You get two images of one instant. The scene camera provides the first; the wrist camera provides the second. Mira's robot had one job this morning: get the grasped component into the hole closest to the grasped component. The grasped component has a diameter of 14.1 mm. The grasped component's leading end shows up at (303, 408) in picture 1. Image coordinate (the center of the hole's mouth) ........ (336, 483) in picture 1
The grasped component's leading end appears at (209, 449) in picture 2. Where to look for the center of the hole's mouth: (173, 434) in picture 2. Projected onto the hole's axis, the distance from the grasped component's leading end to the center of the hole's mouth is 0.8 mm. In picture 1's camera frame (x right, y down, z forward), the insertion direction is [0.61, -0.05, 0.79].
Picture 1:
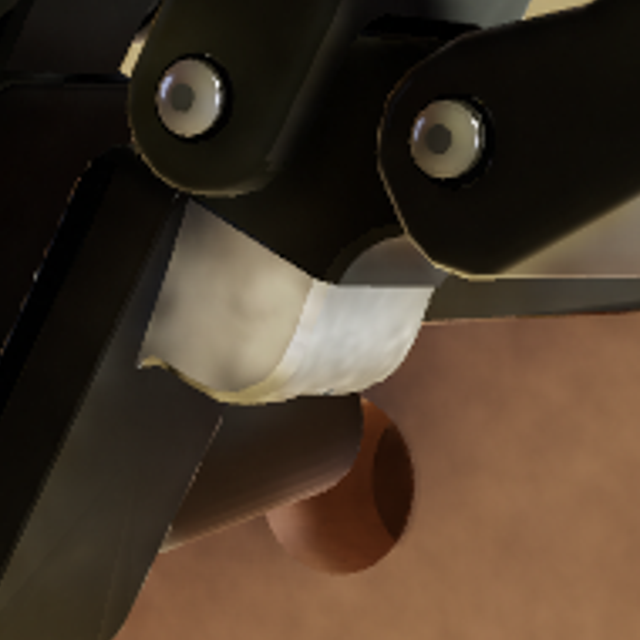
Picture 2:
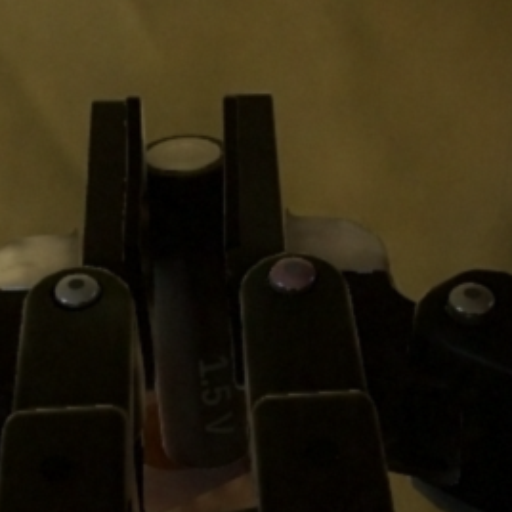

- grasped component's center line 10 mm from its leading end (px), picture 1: (236, 431)
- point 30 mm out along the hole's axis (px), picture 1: (117, 493)
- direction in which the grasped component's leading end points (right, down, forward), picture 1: [0.59, -0.23, 0.77]
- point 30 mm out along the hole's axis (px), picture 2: (176, 286)
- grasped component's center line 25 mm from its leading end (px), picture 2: (197, 312)
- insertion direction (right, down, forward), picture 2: [-0.05, 0.77, 0.64]
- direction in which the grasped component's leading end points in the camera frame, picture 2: [0.05, 0.86, 0.51]
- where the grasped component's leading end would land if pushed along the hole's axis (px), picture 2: (209, 453)
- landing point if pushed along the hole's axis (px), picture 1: (309, 408)
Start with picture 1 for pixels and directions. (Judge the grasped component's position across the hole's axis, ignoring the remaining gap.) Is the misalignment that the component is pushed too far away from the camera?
Yes
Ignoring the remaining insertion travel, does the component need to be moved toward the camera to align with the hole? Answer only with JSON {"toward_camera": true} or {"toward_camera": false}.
{"toward_camera": true}
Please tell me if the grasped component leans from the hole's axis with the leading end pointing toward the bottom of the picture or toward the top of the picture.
up
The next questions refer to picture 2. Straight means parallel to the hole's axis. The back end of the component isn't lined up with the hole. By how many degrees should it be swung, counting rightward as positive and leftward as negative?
+6°
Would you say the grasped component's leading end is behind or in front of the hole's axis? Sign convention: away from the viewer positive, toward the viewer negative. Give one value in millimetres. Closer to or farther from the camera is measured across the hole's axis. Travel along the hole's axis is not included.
-4
